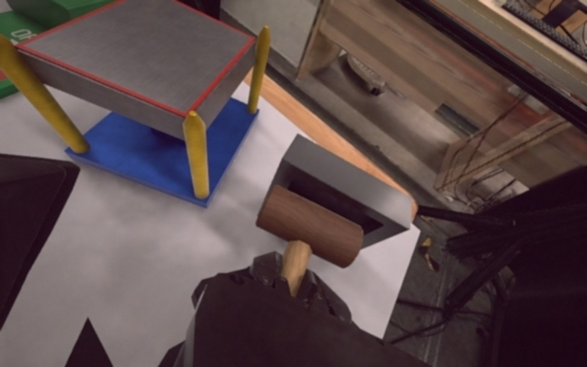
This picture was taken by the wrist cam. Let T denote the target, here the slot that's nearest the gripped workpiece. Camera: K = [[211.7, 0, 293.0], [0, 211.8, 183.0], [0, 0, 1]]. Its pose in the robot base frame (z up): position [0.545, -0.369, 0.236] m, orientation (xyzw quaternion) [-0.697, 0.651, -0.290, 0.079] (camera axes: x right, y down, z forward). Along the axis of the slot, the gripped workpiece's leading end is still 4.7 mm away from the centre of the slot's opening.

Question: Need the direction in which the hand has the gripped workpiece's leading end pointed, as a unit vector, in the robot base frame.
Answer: [0.91, -0.38, 0.15]
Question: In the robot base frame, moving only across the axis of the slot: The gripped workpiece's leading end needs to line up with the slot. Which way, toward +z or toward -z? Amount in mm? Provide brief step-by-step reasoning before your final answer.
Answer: Move to the right ≈ 11.2 mm, along [-0.40, -0.88, 0.24]
Move further from the camera ≈ 5.6 mm, along [-0.10, -0.22, -0.97]
z: 11.2 × 0.24 + 5.6 × -0.97 = -2.7 mm
So: -z, 2.7 mm
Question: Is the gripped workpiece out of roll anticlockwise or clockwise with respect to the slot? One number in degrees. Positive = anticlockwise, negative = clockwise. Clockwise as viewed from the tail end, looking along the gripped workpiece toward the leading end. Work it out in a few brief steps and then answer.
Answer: Across its leading end, its midline runs from [275, 185] to [357, 226]
Matched to the slot, that would run from [275, 185] to [356, 226]
So it's rolled about 2° anticlockwise
So: 2
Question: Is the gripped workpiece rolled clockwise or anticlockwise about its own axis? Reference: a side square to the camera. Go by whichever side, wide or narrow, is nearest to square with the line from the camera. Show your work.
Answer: Across its leading end, its midline runs from [275, 185] to [357, 226]
Square to the camera, that would run from [274, 189] to [360, 224]
So it's rolled about 10° clockwise
So: Clockwise
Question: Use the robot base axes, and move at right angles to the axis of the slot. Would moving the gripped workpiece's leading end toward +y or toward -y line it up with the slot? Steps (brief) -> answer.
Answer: Move to the right ≈ 11.2 mm, along [-0.40, -0.88, 0.24]
Move further from the camera ≈ 5.6 mm, along [-0.10, -0.22, -0.97]
y: 11.2 × -0.88 + 5.6 × -0.22 = -11.1 mm
So: -y
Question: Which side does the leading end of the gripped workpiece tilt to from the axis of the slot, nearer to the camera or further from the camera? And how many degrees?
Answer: Nearer, 9 degrees
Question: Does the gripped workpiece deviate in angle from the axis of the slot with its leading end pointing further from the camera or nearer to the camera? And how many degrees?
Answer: Nearer, 9 degrees
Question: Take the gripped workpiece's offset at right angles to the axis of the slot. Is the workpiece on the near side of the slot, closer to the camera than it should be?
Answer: Yes
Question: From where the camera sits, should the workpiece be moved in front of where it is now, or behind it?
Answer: behind
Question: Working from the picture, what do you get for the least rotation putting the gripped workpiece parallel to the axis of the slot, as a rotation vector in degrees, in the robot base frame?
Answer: [4, 8, -2]
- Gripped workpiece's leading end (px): [316, 206]
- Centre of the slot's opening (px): [329, 210]
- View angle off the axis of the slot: 58 degrees
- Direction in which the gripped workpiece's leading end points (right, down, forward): [0.39, -0.81, 0.44]
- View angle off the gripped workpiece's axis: 67 degrees
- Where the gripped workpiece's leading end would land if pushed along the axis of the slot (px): [318, 202]
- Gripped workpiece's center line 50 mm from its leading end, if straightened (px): [293, 263]
